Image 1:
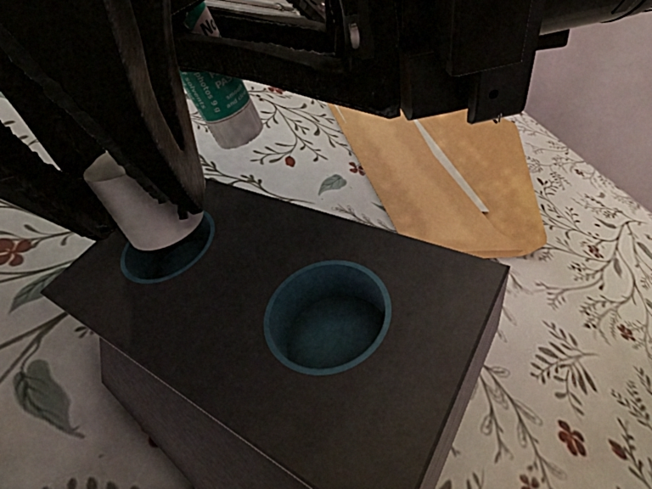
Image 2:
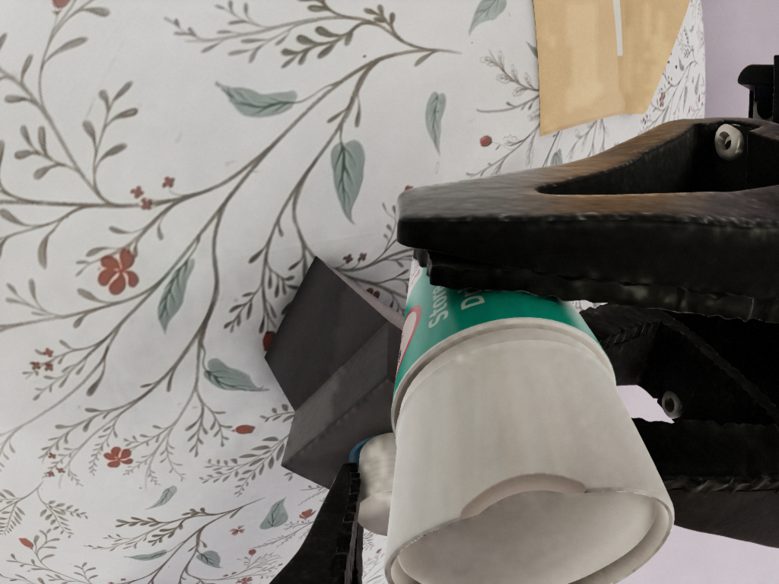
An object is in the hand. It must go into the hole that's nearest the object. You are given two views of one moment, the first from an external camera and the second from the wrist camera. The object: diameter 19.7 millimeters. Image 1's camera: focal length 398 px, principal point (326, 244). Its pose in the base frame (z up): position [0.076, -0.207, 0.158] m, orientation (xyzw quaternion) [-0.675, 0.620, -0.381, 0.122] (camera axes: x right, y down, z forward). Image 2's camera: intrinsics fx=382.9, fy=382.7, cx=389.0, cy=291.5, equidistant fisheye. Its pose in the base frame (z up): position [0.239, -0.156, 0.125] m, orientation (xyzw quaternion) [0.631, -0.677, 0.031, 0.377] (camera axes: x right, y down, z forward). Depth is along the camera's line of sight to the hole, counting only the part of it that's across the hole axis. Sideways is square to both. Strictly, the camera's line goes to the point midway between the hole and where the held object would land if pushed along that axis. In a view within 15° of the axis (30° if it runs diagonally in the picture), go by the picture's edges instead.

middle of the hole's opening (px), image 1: (167, 242)
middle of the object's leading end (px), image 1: (167, 225)
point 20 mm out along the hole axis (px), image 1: (121, 184)
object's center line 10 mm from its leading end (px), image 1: (148, 194)
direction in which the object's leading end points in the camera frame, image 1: [0.23, 0.73, 0.64]
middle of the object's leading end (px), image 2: (395, 457)
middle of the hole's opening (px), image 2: (393, 461)
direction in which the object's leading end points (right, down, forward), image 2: [0.00, -0.35, 0.94]
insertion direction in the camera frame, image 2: [0.01, -0.47, 0.88]
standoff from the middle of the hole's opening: 2 mm
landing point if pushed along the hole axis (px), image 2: (395, 452)
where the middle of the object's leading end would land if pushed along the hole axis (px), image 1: (171, 229)

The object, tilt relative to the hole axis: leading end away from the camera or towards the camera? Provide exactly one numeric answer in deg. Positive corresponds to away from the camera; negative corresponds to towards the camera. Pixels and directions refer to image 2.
+8

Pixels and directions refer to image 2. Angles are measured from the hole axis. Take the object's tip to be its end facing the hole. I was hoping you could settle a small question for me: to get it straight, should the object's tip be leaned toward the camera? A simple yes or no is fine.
Yes

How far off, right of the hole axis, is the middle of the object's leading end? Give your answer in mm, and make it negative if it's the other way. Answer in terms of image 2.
0

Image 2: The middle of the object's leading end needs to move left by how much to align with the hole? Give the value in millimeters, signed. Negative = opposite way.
0

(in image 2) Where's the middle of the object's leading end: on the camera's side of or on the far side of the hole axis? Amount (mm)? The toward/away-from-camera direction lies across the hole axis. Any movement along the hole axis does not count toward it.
4 mm to the camera's side

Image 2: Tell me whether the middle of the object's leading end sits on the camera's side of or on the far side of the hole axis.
camera's side

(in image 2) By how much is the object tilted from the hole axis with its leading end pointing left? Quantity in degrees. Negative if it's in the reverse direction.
+1

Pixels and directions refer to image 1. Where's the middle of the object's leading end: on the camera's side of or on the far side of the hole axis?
far side

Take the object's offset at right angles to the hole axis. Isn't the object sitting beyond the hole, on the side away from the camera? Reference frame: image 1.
Yes
